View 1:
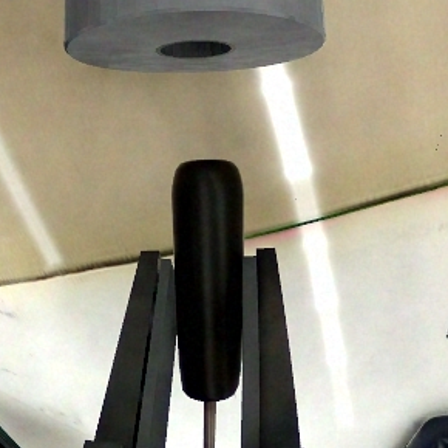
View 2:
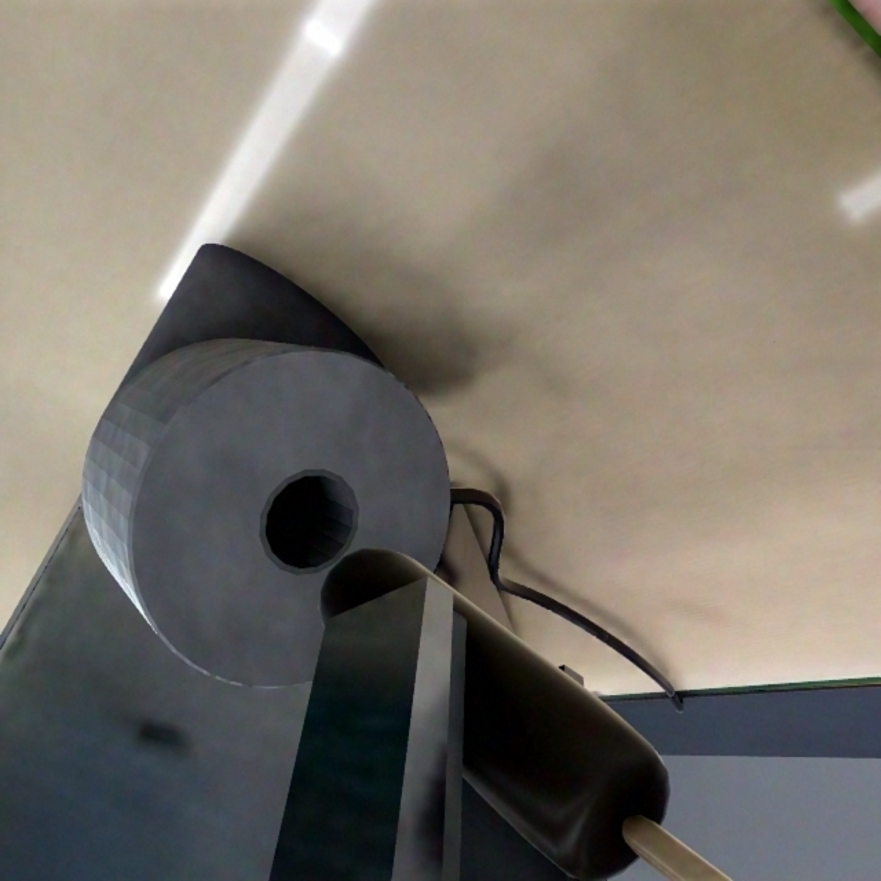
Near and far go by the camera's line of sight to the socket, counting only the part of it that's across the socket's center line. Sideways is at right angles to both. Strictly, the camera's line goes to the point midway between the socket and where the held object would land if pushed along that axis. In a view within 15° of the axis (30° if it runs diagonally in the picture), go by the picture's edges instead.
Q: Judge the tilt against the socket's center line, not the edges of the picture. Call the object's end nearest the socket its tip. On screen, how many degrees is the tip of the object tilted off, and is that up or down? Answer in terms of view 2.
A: 5°, up

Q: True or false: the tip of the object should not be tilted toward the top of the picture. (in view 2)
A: True

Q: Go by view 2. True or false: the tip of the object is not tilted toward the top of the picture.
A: False

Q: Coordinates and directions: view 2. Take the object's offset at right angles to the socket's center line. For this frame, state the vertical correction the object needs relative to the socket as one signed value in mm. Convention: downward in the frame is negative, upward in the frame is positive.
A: +5.1 mm

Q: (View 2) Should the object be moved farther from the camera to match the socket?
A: Yes

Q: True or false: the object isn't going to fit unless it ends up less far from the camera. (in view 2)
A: False

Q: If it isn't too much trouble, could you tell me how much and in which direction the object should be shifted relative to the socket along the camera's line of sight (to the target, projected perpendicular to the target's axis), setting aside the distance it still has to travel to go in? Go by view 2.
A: 2.1 mm away from the camera
